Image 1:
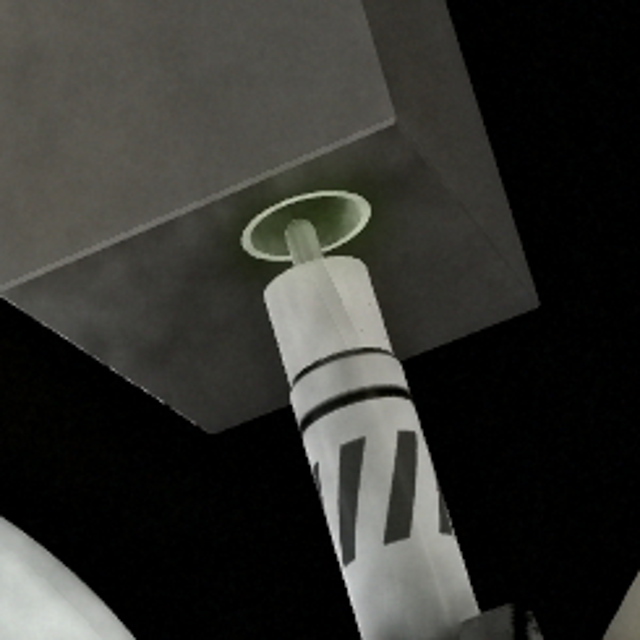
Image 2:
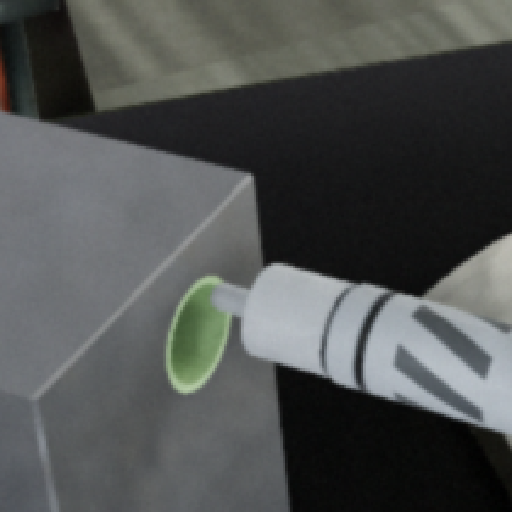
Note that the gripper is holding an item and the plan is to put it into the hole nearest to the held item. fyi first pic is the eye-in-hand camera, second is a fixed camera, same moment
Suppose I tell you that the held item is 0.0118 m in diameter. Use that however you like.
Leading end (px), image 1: [296, 220]
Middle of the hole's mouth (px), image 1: [306, 226]
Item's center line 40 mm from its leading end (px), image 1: [404, 574]
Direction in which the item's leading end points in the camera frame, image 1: [-0.27, -0.93, 0.26]
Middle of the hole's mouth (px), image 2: [198, 334]
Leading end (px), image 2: [211, 293]
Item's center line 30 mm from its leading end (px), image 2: [439, 359]
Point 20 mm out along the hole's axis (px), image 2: [344, 376]
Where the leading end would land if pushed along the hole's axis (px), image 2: [196, 289]
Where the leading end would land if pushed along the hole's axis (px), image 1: [291, 203]

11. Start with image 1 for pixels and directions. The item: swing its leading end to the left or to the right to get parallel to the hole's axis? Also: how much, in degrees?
Right, 1 degree

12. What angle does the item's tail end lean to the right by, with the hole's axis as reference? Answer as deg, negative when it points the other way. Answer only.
+1

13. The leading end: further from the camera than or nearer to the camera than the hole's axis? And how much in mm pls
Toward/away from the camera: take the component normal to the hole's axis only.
Nearer, 6 mm

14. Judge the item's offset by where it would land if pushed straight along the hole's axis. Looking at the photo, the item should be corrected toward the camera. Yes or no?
No

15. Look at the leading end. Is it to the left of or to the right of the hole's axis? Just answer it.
Left

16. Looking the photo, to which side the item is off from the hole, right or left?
Left

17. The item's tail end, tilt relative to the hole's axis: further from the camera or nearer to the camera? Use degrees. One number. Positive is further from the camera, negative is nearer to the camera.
+1

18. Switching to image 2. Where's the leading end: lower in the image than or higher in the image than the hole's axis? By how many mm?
Higher, 5 mm

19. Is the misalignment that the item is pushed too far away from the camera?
No
